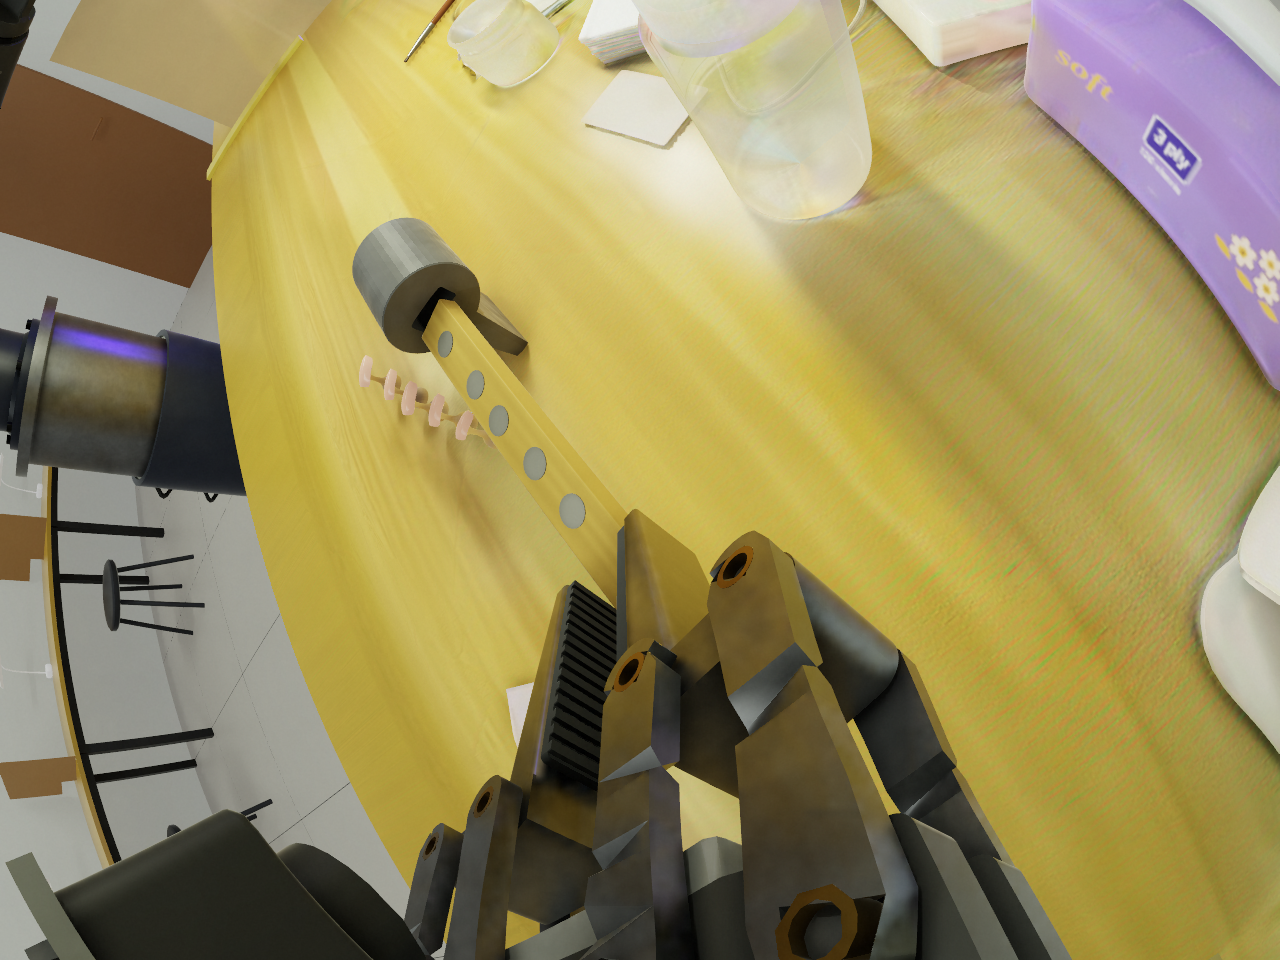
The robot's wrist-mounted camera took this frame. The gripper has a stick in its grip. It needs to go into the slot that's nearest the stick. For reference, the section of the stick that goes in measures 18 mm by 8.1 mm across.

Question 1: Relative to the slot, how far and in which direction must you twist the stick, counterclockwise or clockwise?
Twist it 13° clockwise.
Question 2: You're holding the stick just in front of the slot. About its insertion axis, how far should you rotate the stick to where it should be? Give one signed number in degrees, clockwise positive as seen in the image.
+13°
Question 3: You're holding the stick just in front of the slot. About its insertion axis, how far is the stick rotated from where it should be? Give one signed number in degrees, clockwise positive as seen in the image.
-13°
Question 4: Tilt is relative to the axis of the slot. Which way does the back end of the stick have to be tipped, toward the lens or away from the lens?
Away from the lens
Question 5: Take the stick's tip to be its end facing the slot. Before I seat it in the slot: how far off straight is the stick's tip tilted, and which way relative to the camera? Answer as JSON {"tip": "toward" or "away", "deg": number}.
{"tip": "away", "deg": 2}
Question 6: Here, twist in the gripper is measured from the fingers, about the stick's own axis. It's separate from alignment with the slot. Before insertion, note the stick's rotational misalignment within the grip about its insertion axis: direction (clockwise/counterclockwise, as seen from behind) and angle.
Counterclockwise, 14°
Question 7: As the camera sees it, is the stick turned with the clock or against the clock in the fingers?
against
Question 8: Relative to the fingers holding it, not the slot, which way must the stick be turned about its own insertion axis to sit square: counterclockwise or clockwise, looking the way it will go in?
Clockwise
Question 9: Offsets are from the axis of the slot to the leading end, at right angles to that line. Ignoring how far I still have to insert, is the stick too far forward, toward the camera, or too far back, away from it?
It's too far back.
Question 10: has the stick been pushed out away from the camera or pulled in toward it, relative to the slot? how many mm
pushed out away from the camera, 3.2 mm
